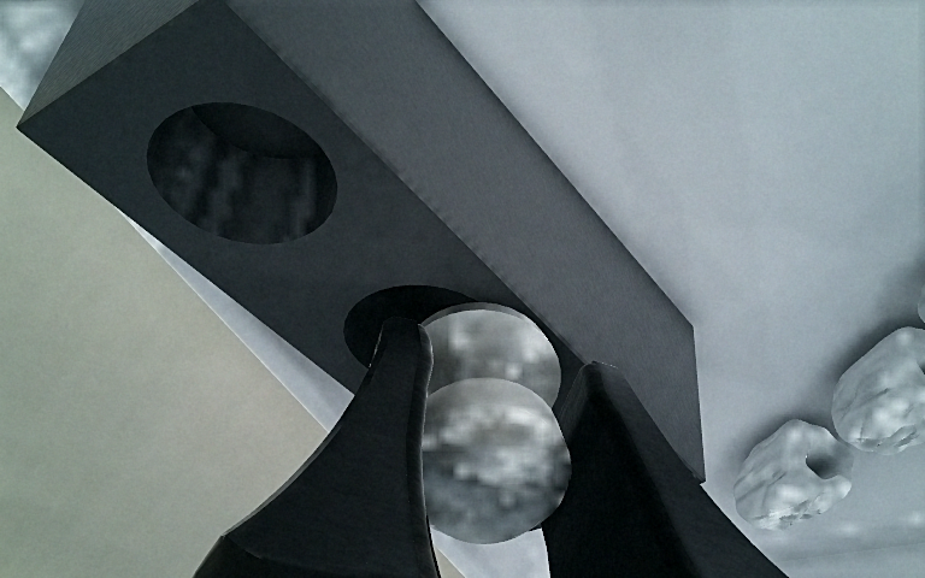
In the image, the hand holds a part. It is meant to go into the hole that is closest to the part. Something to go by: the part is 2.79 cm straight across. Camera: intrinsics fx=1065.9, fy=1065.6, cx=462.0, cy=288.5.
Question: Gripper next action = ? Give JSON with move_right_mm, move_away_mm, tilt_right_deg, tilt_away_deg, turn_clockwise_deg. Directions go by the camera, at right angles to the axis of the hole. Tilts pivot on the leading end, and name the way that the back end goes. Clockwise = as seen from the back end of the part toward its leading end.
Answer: {"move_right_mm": -9.3, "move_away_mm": 0.3, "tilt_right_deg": -5, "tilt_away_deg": 19, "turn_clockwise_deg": 0}
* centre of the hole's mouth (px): (425, 339)
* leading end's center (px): (476, 367)
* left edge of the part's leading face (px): (398, 362)
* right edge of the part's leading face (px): (554, 372)
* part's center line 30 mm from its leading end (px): (485, 484)
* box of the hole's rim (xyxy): [344, 285, 507, 388]
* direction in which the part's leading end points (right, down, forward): [-0.03, -0.51, 0.86]
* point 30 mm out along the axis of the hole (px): (405, 490)
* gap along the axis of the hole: 5.0 mm
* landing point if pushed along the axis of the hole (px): (478, 344)
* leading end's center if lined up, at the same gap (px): (422, 362)
